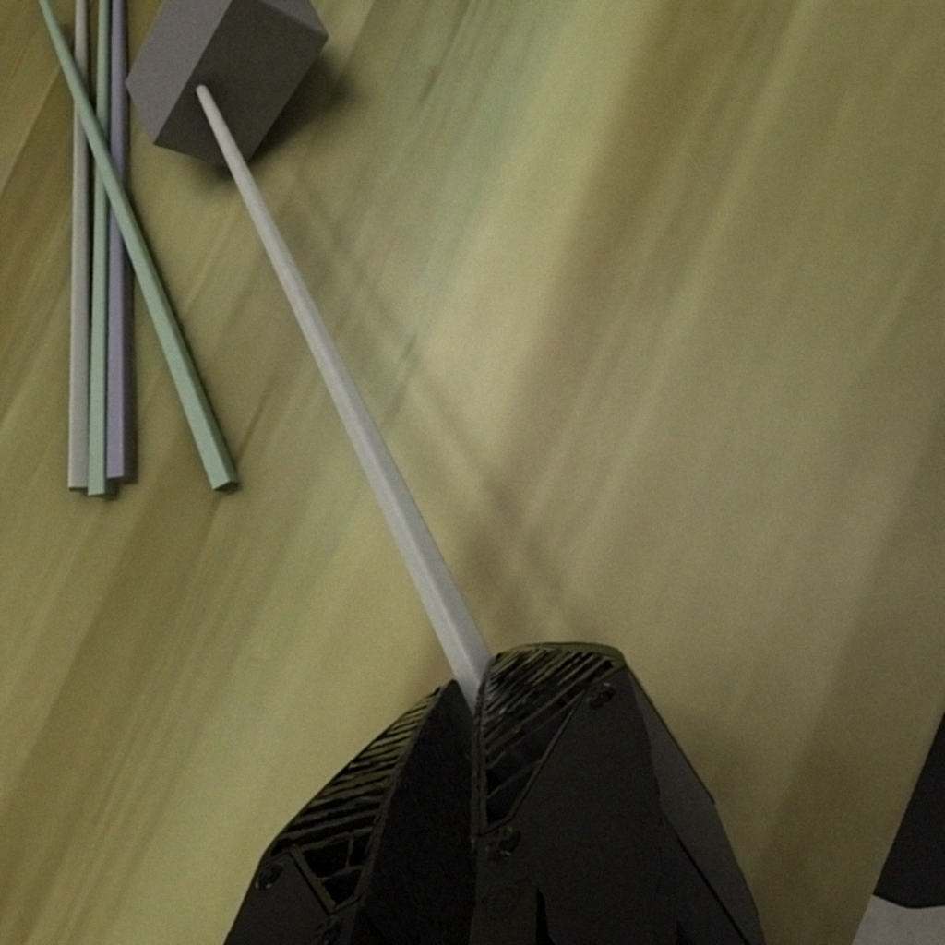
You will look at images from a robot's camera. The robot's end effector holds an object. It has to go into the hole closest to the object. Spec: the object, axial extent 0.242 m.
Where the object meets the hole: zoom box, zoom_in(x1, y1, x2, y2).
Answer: zoom_in(180, 40, 290, 150)
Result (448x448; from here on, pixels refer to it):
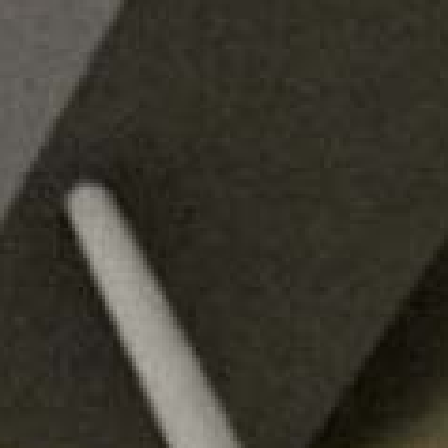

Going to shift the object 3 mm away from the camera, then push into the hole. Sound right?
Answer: Not yet. Tilt the object's rear end 9.7° away from the camera, pivoting on its leading end. Then make that move, and slide it straight in.

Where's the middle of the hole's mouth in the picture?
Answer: [93, 219]

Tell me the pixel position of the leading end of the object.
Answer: [88, 200]

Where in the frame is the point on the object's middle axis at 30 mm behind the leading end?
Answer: [189, 414]

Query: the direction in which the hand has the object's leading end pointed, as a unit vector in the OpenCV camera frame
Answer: [-0.43, -0.80, 0.42]

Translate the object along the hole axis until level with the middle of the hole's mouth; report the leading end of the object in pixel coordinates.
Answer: [82, 188]

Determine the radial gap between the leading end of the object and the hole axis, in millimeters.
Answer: 3 mm
